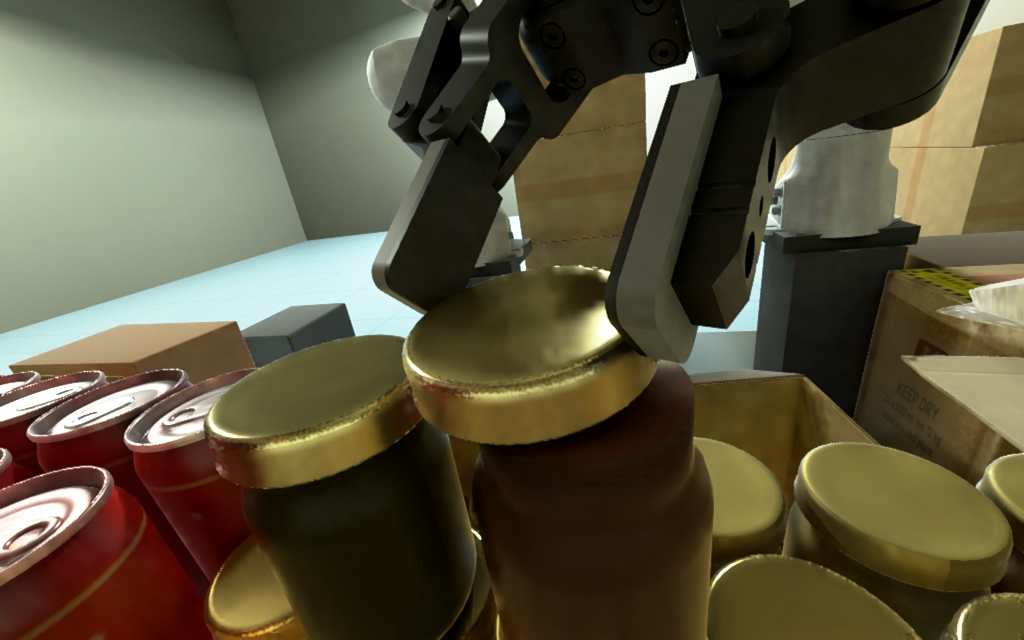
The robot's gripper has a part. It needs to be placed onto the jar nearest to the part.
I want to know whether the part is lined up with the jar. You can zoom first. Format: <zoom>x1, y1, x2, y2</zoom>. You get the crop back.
<zoom>310, 130, 810, 630</zoom>
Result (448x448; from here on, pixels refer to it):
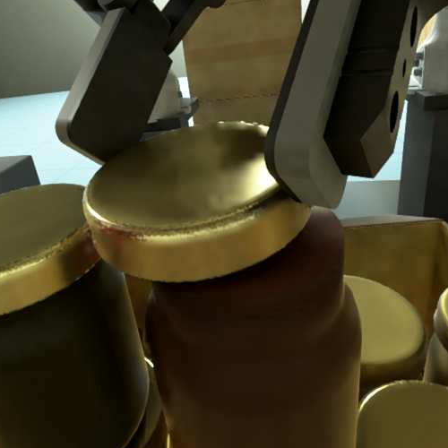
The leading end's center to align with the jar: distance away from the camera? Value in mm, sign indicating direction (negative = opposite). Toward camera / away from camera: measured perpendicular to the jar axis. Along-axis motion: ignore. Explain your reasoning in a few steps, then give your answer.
Leading end at (198, 202), jar at (238, 227)
Gap along the axis ≈ 4.6 mm
Pushed straight on, it lands at (201, 219)
Its miss has a component of 12.3 px away from the camera
Scale that way ≈ 2.23 px/mm
Offset = 12.3 / 2.23 = 5.5 mm
Answer: -5.5
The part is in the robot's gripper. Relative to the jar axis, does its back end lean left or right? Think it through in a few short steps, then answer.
Leading end at (198, 202)
10 mm back along its center line: (190, 165)
If it were straight, that would be at (193, 162)
The difference has a component of 3.3 px left
At about 4.45 px/mm, that's 3.3 / 4.45 = 0.7 mm
Its back end leans asin(0.7 / 10) = 4° that way, so its leading end points right
Answer: left
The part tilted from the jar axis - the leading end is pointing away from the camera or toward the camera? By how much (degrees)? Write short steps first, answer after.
Leading end at (198, 202)
10 mm back along its center line: (190, 165)
If it were straight, that would be at (193, 162)
The difference has a component of 1.5 px toward the camera
At about 1.6 px/mm, that's 1.5 / 1.6 = 0.9 mm
Its back end leans asin(0.9 / 10) = 5° that way, so its leading end points away from the camera
Answer: away, 5 degrees
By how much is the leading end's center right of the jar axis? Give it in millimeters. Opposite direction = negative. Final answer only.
-8.4
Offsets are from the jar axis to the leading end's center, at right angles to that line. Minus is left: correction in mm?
8.4 mm
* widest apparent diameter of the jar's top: 202 px
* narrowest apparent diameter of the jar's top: 110 px
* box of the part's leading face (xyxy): [93, 153, 314, 283]
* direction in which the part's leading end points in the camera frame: [0.22, 0.87, 0.44]
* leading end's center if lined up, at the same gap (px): (237, 209)
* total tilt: 7 degrees
